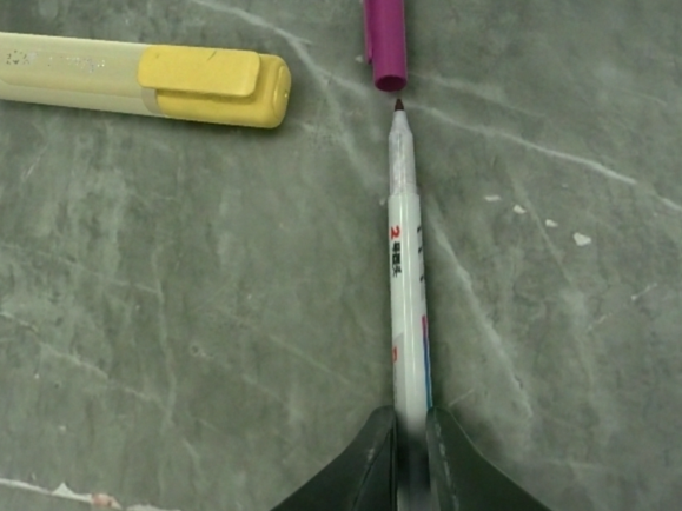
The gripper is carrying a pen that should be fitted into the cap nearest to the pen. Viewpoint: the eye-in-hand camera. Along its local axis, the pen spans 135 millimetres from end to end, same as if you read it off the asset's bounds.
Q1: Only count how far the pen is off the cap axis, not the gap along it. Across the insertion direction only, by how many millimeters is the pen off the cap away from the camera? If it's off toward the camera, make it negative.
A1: +4 mm
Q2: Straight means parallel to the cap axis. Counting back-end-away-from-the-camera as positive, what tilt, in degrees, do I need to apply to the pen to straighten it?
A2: 4 degrees
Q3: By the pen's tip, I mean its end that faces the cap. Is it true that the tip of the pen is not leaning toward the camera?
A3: Yes
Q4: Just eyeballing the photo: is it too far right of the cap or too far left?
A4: It's too far right.
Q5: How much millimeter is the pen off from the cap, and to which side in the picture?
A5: 2 mm to the right
